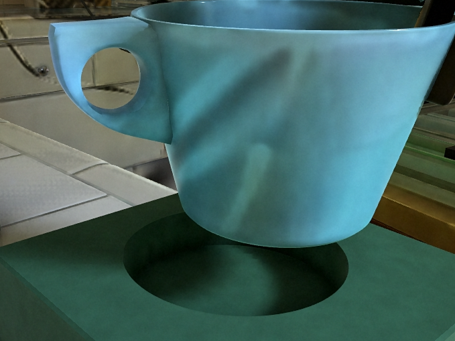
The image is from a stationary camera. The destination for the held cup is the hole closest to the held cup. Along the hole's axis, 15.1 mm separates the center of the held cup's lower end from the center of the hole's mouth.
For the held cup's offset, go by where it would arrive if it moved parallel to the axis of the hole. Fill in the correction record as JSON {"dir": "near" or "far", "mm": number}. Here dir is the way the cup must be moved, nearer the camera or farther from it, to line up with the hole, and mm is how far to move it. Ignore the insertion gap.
{"dir": "near", "mm": 9.8}

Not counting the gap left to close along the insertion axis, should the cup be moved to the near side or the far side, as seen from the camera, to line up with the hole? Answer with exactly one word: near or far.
near

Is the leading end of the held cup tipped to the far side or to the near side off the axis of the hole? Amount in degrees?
far side, 2.3°

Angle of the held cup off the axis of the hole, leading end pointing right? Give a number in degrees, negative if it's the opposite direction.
0.5
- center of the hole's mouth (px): [234, 252]
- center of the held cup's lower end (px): [274, 203]
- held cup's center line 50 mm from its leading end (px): [284, 62]
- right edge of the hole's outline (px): [347, 260]
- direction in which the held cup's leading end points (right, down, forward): [-0.01, 0.92, 0.39]
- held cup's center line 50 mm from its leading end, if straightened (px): [285, 61]
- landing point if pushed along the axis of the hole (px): [271, 242]
